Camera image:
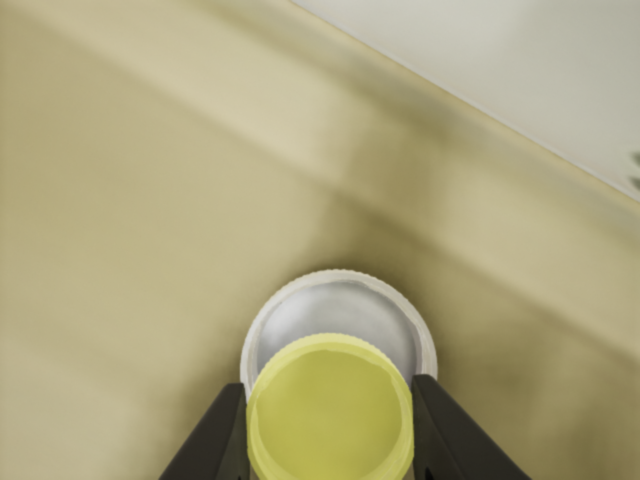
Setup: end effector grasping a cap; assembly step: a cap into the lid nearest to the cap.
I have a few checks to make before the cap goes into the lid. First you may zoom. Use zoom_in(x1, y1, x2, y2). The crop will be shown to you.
zoom_in(160, 150, 490, 480)
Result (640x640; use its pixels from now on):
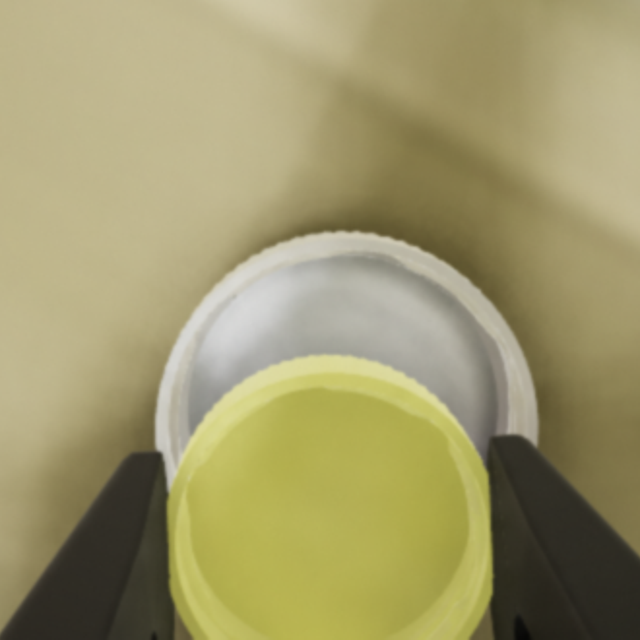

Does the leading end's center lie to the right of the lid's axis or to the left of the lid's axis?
Left

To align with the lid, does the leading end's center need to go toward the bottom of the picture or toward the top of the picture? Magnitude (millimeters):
5 mm up

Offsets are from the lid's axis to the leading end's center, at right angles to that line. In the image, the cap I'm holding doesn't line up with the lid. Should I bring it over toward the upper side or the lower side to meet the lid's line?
upper

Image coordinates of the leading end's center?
x=328, y=505

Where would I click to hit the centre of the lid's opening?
x=347, y=430

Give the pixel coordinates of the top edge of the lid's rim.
x=347, y=248

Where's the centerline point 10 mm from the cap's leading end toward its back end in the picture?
x=331, y=538

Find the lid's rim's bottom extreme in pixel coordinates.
x=347, y=610

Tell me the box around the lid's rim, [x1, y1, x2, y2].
[165, 249, 528, 608]

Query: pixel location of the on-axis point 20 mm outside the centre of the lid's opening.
x=358, y=485

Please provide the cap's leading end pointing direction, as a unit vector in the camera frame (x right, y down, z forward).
[-0.01, -0.03, 1.00]

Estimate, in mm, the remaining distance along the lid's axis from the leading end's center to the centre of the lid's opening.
Unclear when looking along the axis: about 1 to 15 mm. A side view would help.

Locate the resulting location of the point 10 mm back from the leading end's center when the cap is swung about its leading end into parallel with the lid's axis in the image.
x=332, y=539

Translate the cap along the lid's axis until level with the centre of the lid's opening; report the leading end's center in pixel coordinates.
x=325, y=477
